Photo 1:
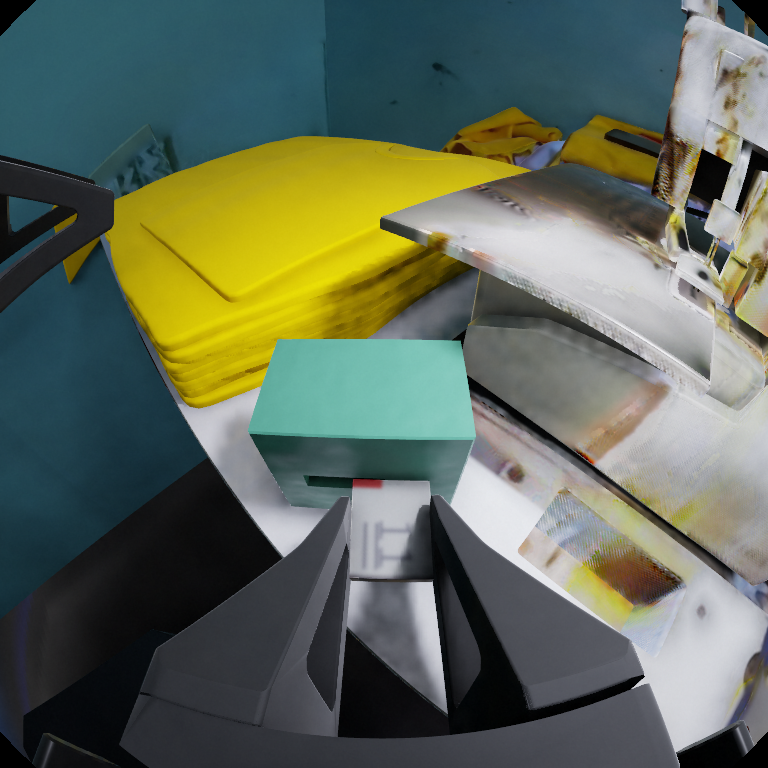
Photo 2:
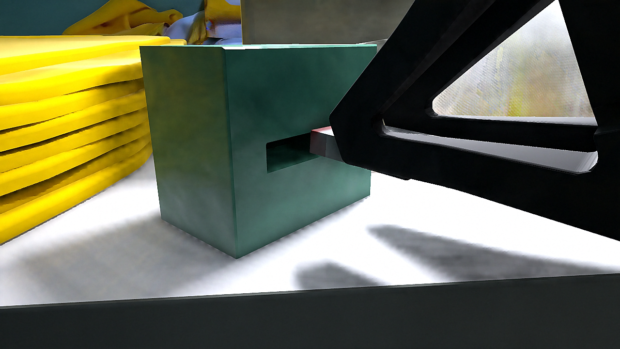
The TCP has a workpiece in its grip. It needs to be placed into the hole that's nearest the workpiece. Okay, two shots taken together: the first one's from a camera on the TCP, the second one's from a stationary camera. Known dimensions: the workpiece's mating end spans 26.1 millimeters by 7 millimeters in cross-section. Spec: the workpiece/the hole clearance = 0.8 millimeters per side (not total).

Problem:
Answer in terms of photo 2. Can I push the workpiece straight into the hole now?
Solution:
No. Swing the workpiece's tail end 3.0 degrees toward the top of the picture, pivoting on its leading end. Shift the workpiece 6 mm toward the bottom of the picture and 15 mm to the near side. Then push it straight in.
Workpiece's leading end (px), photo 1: (391, 483)
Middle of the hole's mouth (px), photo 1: (344, 482)
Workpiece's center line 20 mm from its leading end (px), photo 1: (389, 541)
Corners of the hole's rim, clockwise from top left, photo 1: (302, 475), (385, 478), (385, 489), (307, 486)
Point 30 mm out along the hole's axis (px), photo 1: (336, 567)
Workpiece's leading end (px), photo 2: (335, 135)
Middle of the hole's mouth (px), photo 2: (301, 148)
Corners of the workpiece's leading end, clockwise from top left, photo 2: (310, 129), (359, 119), (357, 139), (308, 152)
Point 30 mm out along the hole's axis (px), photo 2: (388, 168)
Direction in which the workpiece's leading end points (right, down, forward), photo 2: [-0.75, -0.26, 0.61]
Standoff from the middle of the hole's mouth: 0 mm
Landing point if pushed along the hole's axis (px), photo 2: (334, 134)
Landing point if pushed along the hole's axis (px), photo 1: (391, 482)
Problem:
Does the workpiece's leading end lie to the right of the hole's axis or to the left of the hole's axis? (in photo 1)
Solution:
Right
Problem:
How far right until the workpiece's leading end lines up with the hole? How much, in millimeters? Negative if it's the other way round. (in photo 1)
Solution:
-16
